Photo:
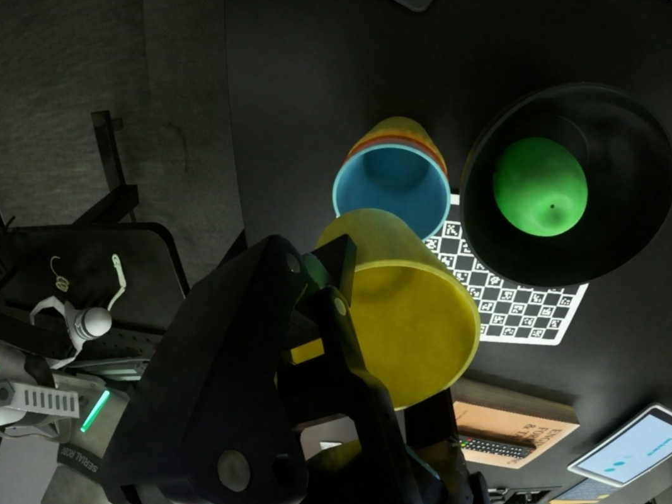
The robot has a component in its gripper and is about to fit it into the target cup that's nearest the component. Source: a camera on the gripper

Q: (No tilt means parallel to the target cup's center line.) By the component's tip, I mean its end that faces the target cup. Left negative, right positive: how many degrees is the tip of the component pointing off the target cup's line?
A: -10°

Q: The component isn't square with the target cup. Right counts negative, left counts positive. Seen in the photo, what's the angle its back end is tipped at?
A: -10°

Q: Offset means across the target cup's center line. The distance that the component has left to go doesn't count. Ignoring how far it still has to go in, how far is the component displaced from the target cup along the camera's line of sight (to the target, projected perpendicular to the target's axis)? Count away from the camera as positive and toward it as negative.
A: +13.1 mm

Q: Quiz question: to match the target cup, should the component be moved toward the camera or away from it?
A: Toward it

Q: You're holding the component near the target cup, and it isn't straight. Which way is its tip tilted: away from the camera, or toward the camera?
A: away

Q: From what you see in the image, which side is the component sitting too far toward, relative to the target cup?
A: The left
